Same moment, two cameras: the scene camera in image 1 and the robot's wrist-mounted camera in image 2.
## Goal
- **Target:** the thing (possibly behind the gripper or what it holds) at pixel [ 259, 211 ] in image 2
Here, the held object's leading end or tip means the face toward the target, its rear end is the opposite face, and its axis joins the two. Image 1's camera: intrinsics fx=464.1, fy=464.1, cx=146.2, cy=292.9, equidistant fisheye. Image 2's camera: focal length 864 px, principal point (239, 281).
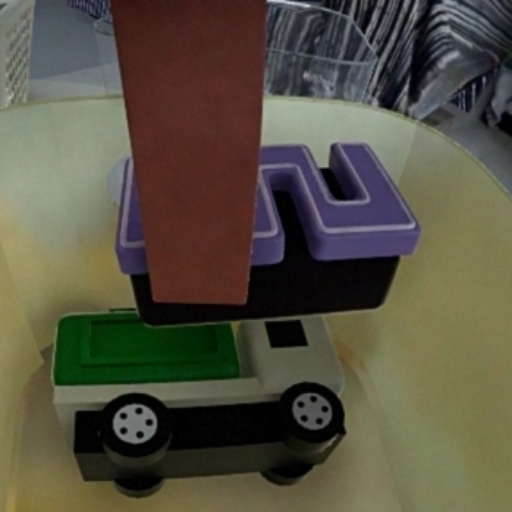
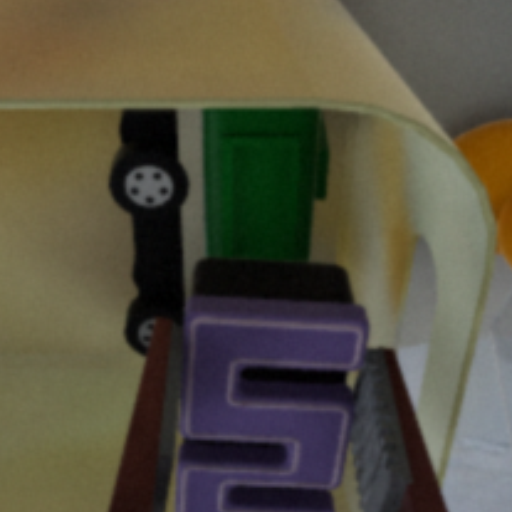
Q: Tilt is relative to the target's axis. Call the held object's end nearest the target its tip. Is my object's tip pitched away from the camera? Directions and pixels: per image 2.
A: Yes.
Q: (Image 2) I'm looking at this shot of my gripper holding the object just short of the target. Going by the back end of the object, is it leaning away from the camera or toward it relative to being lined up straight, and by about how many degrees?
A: Toward the camera, 7.5°
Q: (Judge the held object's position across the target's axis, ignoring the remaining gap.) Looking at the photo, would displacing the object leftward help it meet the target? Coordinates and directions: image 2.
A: No
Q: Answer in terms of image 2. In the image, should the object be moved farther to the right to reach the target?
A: Yes
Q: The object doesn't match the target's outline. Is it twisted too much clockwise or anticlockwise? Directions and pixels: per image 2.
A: clockwise
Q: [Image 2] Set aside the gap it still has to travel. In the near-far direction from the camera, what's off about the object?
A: It's too far from the camera.
